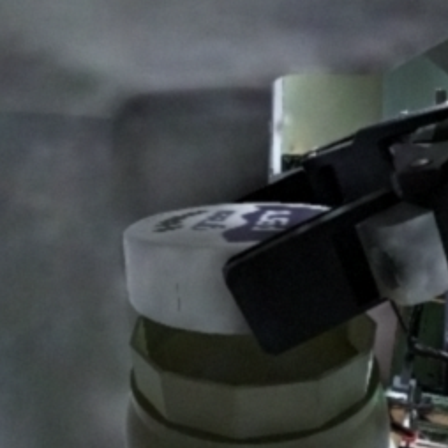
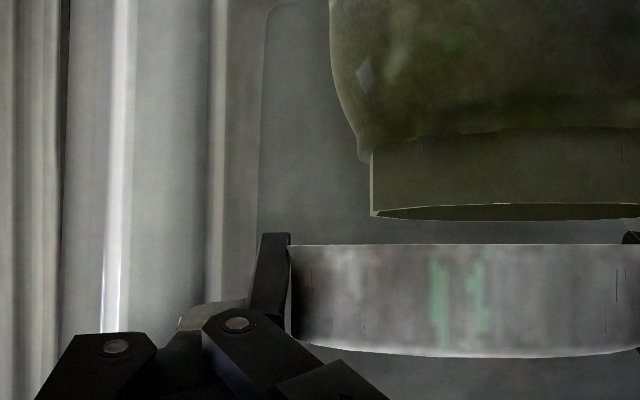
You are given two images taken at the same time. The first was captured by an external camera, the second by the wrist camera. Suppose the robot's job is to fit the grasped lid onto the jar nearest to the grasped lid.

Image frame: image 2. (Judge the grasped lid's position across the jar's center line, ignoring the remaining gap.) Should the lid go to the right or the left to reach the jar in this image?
The right

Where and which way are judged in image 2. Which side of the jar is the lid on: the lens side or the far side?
the lens side

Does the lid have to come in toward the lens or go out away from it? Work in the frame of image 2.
out

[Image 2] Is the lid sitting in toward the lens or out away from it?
in
